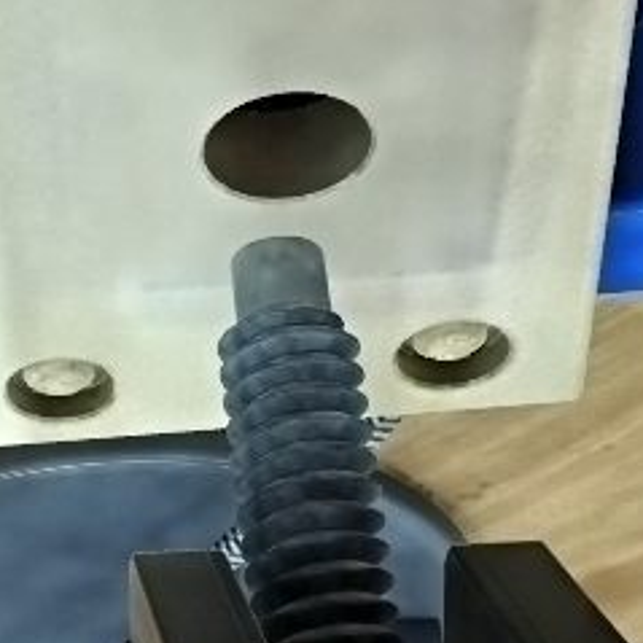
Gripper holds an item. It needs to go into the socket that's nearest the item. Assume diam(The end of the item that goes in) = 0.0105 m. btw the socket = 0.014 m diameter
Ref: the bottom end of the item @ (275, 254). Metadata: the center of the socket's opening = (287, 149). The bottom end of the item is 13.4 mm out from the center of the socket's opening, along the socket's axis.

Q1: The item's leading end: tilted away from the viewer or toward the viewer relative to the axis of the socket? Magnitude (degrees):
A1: Toward, 10°
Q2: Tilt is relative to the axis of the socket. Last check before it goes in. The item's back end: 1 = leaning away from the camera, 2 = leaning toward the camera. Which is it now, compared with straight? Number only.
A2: 1
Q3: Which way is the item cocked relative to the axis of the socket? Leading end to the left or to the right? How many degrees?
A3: Left, 1°
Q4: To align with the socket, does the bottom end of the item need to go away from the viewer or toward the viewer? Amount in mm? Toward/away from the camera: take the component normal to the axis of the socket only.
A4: Away, 3.3 mm
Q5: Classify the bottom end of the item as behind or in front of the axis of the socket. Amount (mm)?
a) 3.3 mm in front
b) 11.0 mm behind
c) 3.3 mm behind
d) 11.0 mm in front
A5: a
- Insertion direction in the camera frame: [0.02, -0.81, 0.58]
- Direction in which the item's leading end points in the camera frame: [-0.03, -0.90, 0.43]
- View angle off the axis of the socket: 51°
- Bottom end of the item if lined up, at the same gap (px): (302, 275)
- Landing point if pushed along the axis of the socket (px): (261, 127)
